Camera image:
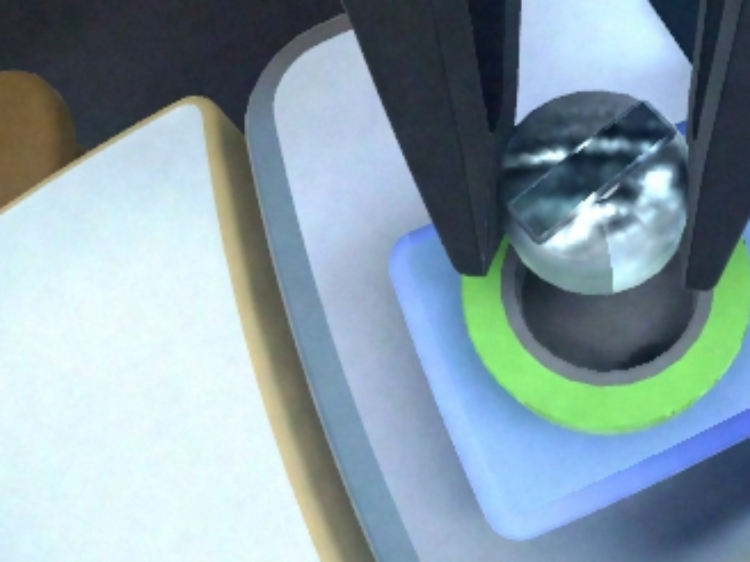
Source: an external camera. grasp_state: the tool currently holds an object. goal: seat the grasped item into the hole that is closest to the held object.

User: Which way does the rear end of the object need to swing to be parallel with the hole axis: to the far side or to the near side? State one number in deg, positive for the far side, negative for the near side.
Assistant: 3
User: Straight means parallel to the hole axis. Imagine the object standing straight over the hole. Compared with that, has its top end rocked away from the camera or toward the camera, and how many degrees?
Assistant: Toward the camera, 3 degrees.
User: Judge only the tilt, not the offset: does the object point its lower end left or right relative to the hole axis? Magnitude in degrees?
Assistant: right, 1°
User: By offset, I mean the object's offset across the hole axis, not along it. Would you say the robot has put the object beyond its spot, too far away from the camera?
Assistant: Yes
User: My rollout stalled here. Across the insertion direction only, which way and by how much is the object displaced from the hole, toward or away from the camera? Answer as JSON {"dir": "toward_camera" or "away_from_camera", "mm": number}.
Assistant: {"dir": "away_from_camera", "mm": 8.1}
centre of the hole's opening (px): (607, 279)
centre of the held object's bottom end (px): (596, 206)
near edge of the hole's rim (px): (610, 371)
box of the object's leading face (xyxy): [505, 123, 688, 296]
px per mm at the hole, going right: 7.9
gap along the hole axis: 4.6 mm
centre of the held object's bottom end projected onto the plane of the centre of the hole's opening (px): (597, 219)
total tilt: 3°
